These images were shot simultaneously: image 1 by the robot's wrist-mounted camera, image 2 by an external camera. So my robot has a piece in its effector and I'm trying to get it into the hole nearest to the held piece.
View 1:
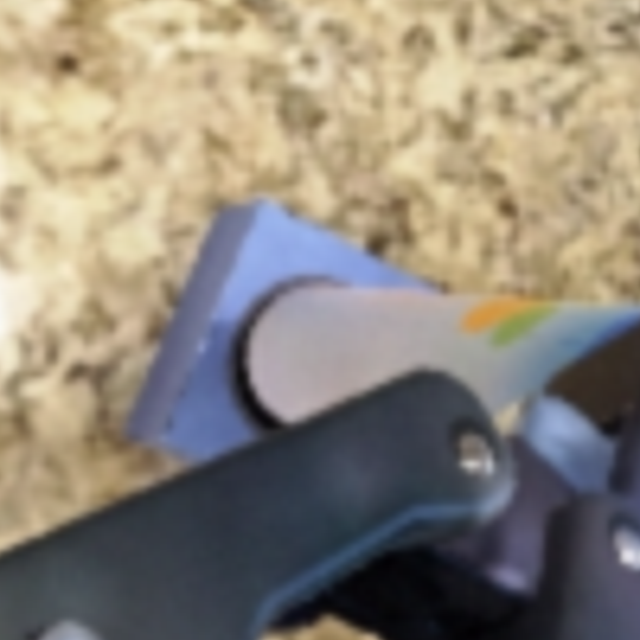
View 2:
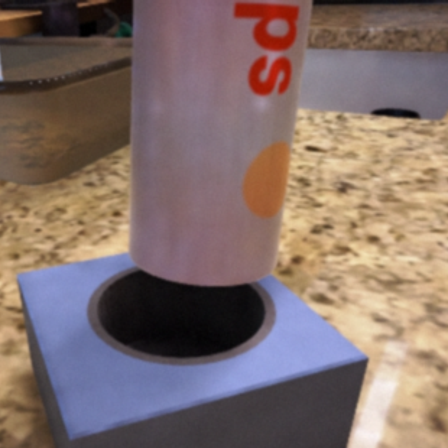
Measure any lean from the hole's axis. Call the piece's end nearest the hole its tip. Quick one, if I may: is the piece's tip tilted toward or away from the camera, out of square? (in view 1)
Away
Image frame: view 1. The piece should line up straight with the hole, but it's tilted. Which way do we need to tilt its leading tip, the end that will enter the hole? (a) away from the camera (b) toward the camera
b
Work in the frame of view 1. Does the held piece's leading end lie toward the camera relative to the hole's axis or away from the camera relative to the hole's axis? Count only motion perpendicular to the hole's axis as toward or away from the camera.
Toward
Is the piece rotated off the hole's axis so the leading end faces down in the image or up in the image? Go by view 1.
Up
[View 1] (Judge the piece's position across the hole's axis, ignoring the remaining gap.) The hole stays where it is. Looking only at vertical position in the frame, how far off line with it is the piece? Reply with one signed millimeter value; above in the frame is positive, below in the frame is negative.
+2.4 mm
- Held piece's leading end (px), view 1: (316, 356)
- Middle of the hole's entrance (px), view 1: (314, 366)
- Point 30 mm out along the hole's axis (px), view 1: (367, 366)
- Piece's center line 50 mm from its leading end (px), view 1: (379, 369)
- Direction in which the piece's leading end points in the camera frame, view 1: [-0.32, -0.04, 0.95]
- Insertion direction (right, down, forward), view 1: [-0.46, 0.02, 0.89]
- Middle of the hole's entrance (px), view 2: (179, 305)
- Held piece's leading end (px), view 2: (200, 259)
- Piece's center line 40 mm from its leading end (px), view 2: (217, 79)
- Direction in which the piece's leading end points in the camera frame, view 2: [-0.02, 0.92, 0.38]
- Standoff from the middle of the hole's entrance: 11.7 mm
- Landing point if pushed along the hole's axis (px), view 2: (199, 301)
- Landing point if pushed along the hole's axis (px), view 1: (297, 356)
